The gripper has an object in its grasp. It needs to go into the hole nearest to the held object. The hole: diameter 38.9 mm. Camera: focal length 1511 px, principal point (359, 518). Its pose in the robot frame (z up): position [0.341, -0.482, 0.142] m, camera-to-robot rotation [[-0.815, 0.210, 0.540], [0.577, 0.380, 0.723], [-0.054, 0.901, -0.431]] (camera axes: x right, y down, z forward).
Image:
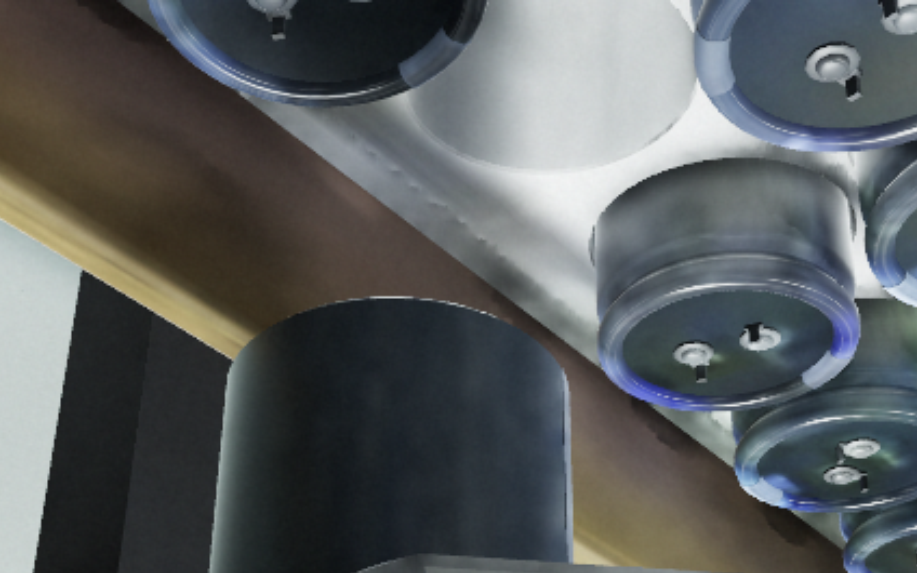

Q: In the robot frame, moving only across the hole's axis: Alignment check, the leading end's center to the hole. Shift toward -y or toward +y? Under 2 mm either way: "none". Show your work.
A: Move to the right ≈ 17.6 mm, along [-0.85, 0.53, 0.00]
Move away from the viewer ≈ 11.3 mm, along [0.53, 0.85, 0.00]
y: 17.6 × 0.53 + 11.3 × 0.85 = 18.9 mm
Answer: +y
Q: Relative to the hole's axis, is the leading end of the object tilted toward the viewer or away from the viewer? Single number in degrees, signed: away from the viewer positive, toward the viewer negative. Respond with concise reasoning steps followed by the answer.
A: If it were straight, the object would be seen about 60° from end-on
It's seen about 58° from end-on
Its rear end leans 60 - 58 = 2° toward the viewer, so its leading end points away from the viewer
Answer: 2
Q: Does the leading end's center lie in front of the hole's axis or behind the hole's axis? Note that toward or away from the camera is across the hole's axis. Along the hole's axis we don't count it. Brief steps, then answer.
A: Leading end at (397, 389), hole at (549, 79)
Gap along the axis ≈ 55.3 mm
Pushed straight in, it lands at (415, 17)
Its miss has a component of 61.1 px toward the viewer
Scale that way ≈ 5.43 px/mm
Offset = 61.1 / 5.43 = 11.3 mm
Answer: In front
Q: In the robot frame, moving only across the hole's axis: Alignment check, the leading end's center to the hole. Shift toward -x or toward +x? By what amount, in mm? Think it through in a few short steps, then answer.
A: Move to the right ≈ 17.6 mm, along [-0.85, 0.53, 0.00]
Move away from the viewer ≈ 11.3 mm, along [0.53, 0.85, 0.00]
x: 17.6 × -0.85 + 11.3 × 0.53 = -9.0 mm
Answer: 9.0 mm -x
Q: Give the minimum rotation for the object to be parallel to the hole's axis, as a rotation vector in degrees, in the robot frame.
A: [-1, 2, 0]
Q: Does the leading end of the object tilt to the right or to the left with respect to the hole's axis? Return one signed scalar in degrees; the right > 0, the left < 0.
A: -1
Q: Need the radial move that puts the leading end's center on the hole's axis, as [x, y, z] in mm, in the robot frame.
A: [-9.0, 18.9, 0.0]
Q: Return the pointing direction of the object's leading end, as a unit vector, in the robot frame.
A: [0.03, 0.01, -1.00]
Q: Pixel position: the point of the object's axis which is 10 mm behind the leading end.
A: (394, 467)
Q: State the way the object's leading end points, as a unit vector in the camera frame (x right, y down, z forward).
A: [0.04, -0.89, 0.46]
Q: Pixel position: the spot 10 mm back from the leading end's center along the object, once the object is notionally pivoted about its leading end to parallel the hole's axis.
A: (393, 468)
